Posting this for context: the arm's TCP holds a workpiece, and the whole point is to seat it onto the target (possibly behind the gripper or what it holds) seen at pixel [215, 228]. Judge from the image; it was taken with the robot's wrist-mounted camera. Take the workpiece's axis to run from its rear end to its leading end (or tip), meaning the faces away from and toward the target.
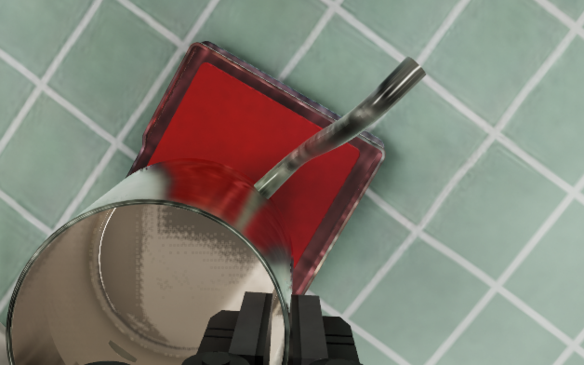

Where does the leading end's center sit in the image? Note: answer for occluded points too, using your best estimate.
(191,259)

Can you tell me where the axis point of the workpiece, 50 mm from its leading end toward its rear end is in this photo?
(169,300)

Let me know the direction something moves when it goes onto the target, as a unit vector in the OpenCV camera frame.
[0.09, -0.10, 0.99]

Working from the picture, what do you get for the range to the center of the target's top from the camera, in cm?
25.6 cm

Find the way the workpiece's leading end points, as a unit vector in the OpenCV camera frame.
[-0.04, -0.10, 0.99]

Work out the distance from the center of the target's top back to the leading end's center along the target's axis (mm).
28 mm

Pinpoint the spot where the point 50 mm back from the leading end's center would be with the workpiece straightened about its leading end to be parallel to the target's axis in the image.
(144,300)

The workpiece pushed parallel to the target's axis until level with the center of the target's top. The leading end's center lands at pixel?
(209,243)

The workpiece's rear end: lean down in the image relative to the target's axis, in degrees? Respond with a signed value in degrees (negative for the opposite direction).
0.0

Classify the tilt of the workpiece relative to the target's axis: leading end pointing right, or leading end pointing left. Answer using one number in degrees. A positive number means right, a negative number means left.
-7.9

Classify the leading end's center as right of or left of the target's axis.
Left

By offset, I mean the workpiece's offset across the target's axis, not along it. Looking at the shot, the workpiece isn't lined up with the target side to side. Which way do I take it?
Right

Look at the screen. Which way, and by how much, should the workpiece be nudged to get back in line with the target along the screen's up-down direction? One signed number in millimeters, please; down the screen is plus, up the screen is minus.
-6 mm
